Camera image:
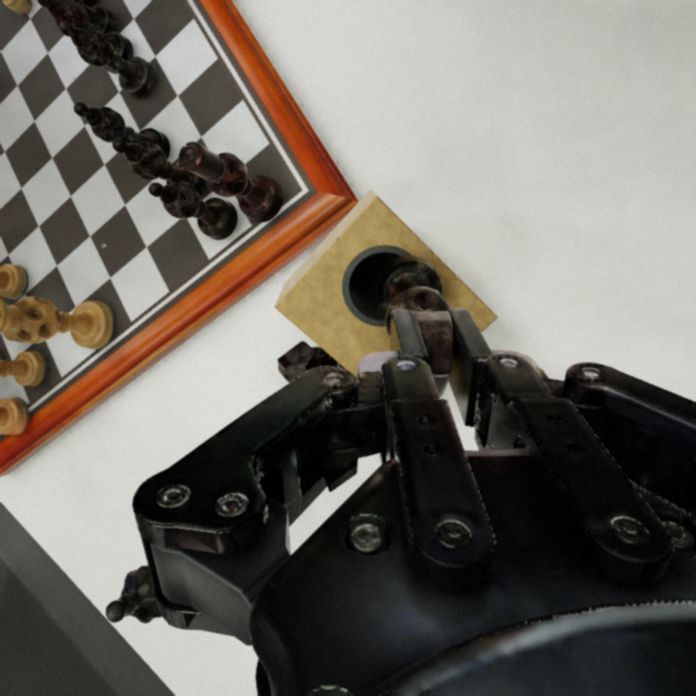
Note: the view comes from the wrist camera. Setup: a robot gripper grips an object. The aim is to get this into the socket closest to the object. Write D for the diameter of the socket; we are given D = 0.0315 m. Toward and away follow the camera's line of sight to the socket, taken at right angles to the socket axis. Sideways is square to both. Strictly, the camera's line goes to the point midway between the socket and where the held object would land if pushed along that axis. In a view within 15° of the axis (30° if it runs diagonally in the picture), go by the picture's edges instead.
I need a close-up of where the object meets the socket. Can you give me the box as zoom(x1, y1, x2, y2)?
zoom(340, 180, 530, 370)
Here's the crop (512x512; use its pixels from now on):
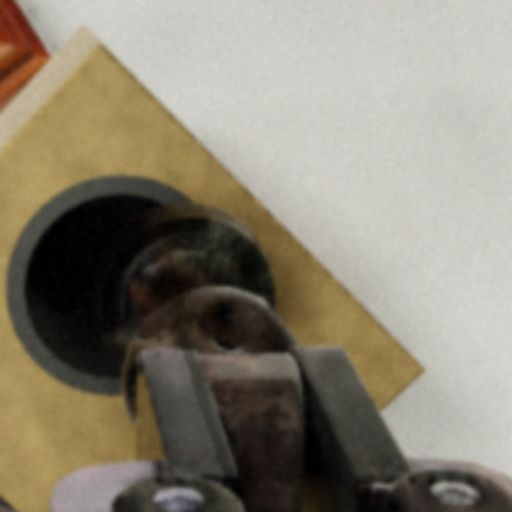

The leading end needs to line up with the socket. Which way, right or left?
Left

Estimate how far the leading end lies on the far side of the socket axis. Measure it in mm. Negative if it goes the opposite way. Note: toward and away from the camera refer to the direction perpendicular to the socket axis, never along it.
4.4

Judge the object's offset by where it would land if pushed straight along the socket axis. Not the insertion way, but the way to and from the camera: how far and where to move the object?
4.4 mm closer to the camera

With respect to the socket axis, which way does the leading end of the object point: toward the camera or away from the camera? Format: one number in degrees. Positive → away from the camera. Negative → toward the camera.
0

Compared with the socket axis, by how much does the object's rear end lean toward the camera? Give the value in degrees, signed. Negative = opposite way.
0

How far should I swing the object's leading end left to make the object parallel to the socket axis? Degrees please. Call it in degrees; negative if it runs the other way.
0
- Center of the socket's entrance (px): (118,288)
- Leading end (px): (181,291)
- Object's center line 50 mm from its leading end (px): (229,382)
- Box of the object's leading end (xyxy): [91, 201, 270, 376]
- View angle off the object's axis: 16°

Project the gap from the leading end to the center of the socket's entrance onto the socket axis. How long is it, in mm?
Hard to tell when looking along the axis: roughly 0 to 19 mm. A side view would settle it.
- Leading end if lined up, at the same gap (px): (118,289)
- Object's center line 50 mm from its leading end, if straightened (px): (225,381)
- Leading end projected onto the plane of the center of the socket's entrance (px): (180,290)
